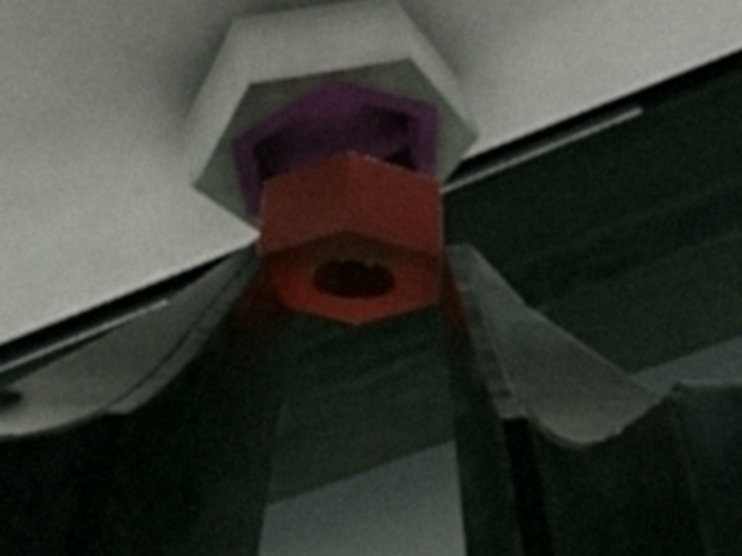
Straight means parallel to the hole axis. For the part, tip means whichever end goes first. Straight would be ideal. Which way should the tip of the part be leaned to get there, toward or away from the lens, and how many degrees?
Away from the lens, 4°

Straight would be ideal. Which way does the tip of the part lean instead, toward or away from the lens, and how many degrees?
Toward the lens, 4°

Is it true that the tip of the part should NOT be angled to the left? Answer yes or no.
no

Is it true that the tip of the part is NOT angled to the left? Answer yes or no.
yes

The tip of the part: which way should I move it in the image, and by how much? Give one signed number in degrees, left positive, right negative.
14°

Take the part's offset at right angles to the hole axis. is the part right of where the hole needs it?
yes

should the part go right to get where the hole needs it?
no
